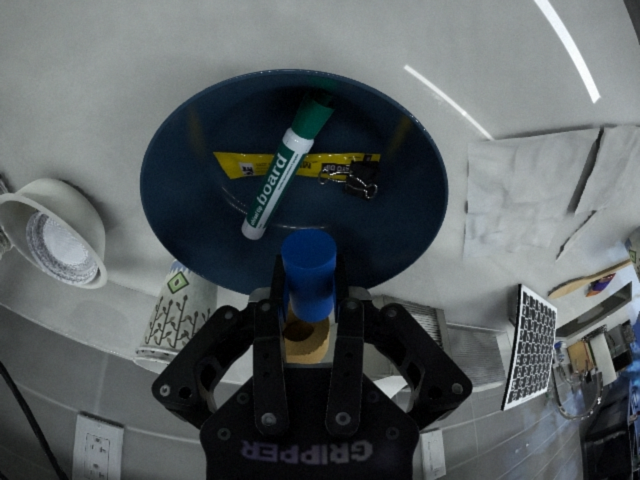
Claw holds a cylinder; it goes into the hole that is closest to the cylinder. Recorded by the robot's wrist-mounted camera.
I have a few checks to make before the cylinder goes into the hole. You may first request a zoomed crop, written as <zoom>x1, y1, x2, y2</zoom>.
<zoom>250, 210, 420, 380</zoom>
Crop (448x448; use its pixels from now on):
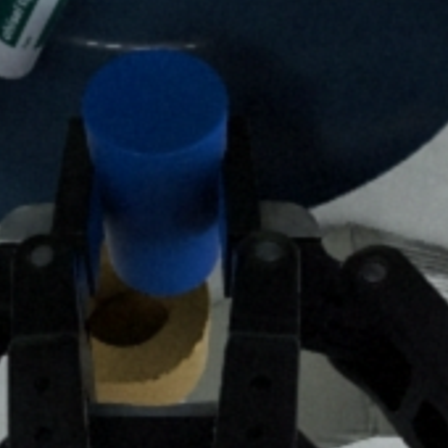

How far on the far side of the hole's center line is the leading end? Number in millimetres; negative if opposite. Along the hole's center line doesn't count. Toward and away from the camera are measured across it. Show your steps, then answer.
Leading end at (164, 247), hole at (123, 302)
Gap along the axis ≈ 47.5 mm
Pushed straight in, it lands at (168, 310)
Its miss has a component of 14.3 px to the near side
Scale that way ≈ 2.82 px/mm
Offset = 14.3 / 2.82 = 5.1 mm
=> -5.1

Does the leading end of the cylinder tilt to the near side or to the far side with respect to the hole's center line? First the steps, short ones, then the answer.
If it were straight, the cylinder would be seen about 26° from end-on
It's seen about 30° from end-on
Its rear end leans 30 - 26 = 4° to the far side, so its leading end points to the near side
=> Near side

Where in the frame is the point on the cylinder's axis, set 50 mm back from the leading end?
(156, 130)

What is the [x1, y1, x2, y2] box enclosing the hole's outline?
[76, 259, 171, 346]

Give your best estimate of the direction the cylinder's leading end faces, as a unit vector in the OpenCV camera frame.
[0.01, 0.68, 0.73]

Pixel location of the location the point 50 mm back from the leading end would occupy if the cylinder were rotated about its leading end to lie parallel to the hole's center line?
(157, 143)

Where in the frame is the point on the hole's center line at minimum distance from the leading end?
(110, 237)
